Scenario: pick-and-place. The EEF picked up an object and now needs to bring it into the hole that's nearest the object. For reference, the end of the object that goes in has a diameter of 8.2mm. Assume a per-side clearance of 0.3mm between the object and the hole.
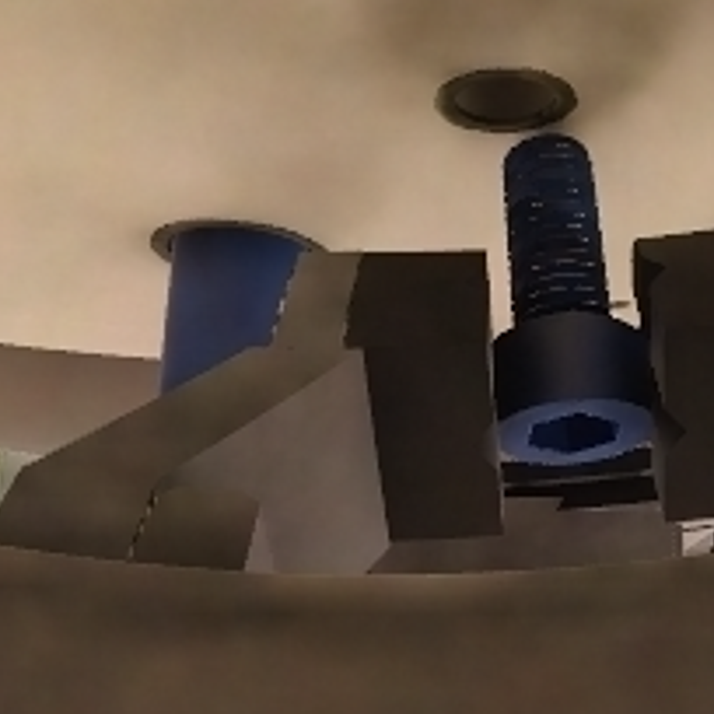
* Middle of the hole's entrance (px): [505, 102]
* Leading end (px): [547, 161]
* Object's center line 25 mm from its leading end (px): [572, 401]
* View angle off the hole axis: 62 deg
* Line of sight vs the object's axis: 52 deg
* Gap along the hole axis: 3.0 mm
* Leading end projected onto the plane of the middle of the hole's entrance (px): [545, 133]
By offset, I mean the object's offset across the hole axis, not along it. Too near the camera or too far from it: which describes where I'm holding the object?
Too far from it.
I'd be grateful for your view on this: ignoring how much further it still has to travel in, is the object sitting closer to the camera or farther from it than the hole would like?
farther
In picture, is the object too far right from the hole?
Yes
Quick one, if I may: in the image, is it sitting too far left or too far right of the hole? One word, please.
right
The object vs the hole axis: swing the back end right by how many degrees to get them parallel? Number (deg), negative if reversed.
-1
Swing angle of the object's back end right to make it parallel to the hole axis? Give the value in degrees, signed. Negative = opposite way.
-1
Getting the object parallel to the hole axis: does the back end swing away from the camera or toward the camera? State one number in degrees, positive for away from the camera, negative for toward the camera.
13
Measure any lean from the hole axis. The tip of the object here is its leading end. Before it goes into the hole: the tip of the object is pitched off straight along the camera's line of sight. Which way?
Away from the lens
